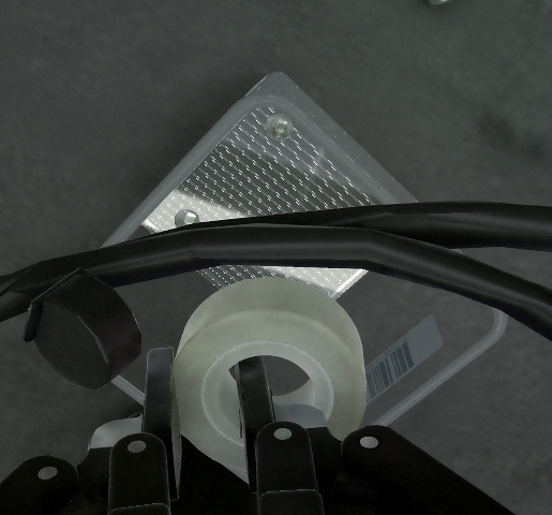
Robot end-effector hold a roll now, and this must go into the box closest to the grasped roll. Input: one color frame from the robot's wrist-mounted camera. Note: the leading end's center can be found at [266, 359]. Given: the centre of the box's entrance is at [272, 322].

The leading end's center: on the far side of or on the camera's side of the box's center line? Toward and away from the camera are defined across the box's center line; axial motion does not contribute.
Far side

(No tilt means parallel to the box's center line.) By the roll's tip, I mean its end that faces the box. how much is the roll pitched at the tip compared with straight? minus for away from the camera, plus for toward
-2°

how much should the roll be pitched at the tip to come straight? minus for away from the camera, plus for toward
+2°
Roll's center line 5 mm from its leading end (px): [265, 368]
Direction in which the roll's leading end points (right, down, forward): [0.05, -0.42, 0.91]
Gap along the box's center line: 5 mm
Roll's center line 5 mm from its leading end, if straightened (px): [265, 369]
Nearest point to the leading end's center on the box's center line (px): [272, 331]
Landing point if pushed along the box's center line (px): [267, 349]
